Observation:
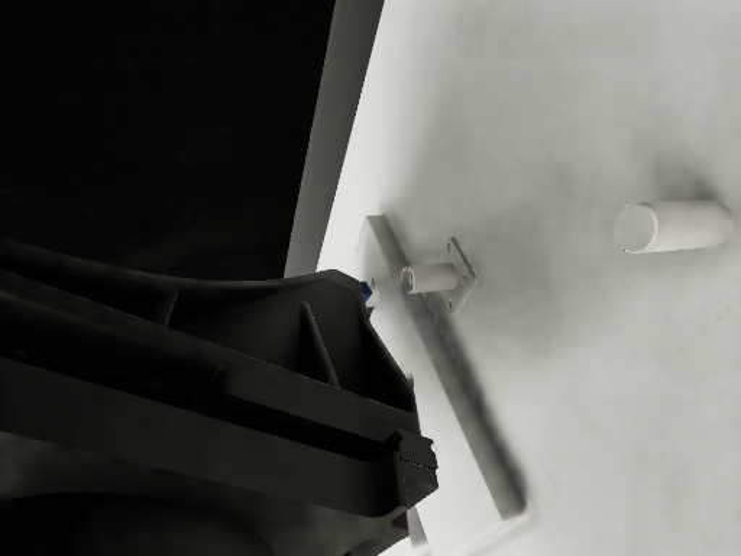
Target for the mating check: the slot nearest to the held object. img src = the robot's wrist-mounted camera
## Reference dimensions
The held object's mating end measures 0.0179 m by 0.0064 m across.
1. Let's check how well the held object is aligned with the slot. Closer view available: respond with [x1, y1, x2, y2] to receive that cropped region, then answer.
[290, 230, 440, 380]
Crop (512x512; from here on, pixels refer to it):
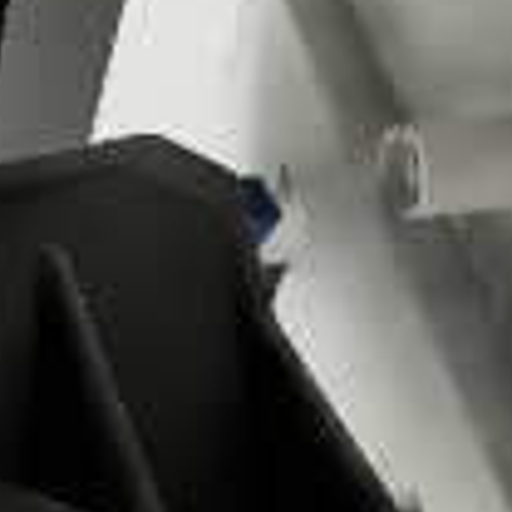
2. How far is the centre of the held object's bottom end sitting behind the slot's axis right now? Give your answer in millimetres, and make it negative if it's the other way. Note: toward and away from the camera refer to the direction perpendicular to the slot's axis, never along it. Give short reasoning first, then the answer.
Leading end at (232, 246), slot at (272, 245)
Gap along the axis ≈ 5.0 mm
Pushed straight in, it lands at (271, 242)
Its miss has a component of 1.1 px away from the viewer
Scale that way ≈ 3.21 px/mm
Offset = 1.1 / 3.21 = 0.3 mm
So: +0.3
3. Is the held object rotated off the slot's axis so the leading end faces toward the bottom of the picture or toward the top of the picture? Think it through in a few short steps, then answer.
Leading end at (232, 246)
10 mm back along its center line: (168, 248)
If it were straight, that would be at (151, 255)
The difference has a component of 5.3 px toward the top of the picture
At about 8.82 px/mm, that's 5.3 / 8.82 = 0.6 mm
Its rear end leans asin(0.6 / 10) = 3° that way, so its leading end points toward the bottom of the picture
So: down
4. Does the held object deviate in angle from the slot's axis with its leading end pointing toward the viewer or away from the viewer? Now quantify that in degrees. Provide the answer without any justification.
away, 23 degrees
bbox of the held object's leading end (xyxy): [182, 175, 284, 315]
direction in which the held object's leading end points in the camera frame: [0.70, 0.02, 0.71]
